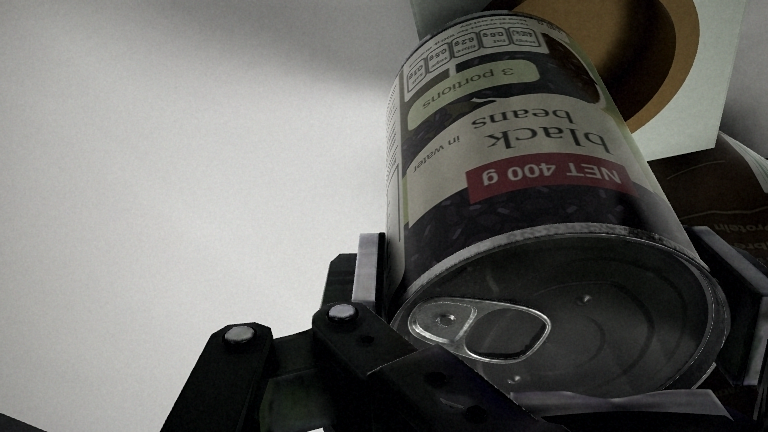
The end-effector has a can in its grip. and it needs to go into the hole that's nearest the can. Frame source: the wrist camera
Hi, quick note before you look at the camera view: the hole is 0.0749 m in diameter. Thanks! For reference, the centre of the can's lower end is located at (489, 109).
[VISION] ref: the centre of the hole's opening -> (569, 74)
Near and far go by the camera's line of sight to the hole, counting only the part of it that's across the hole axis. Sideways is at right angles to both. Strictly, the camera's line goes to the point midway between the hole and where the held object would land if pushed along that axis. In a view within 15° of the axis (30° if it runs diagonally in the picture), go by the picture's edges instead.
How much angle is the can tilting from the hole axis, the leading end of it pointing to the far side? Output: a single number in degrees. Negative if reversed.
10
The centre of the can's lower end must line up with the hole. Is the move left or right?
right
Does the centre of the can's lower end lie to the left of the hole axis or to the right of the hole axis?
left
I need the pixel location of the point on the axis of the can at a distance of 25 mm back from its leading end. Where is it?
(499, 149)
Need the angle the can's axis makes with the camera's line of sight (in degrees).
32°
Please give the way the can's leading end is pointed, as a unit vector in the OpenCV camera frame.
[0.00, -0.65, 0.76]
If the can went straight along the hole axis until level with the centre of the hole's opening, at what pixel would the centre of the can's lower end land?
(482, 81)
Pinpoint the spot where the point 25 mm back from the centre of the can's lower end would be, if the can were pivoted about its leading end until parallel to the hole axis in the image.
(501, 159)
